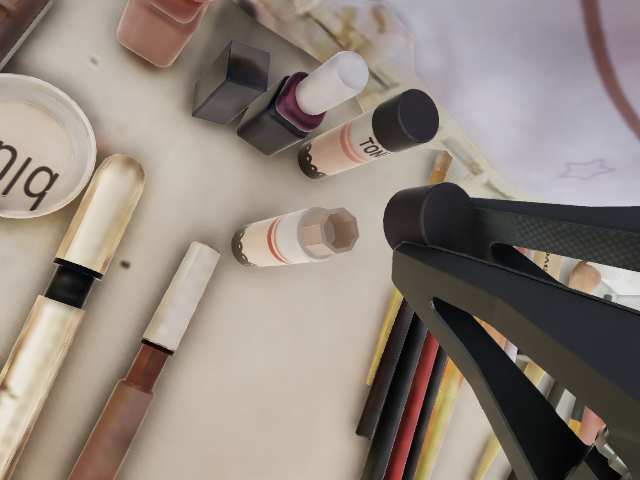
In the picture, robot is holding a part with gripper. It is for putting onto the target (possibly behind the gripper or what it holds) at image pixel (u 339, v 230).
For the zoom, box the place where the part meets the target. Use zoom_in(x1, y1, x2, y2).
zoom_in(300, 130, 500, 330)
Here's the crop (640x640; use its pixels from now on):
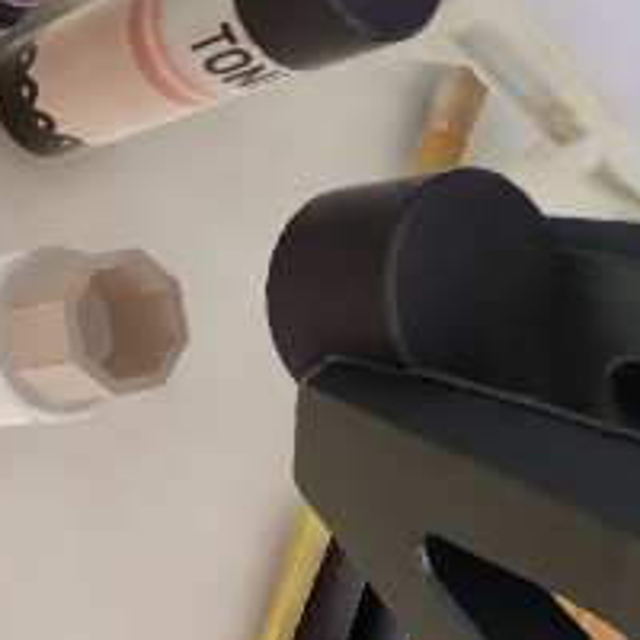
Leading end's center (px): (351, 300)
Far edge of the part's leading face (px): (435, 285)
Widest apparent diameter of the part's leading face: 225 px
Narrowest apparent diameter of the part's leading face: 174 px
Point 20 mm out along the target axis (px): (248, 300)
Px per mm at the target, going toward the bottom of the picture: 10.0
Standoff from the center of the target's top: 27.5 mm
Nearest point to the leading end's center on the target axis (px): (302, 290)
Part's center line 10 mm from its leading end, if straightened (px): (431, 287)
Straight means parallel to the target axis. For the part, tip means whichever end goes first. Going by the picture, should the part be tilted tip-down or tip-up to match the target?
tip-down
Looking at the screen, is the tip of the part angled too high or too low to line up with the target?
Too high
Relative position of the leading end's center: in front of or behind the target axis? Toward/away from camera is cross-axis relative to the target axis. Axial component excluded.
Behind
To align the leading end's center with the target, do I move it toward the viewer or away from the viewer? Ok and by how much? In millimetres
5.3 mm toward
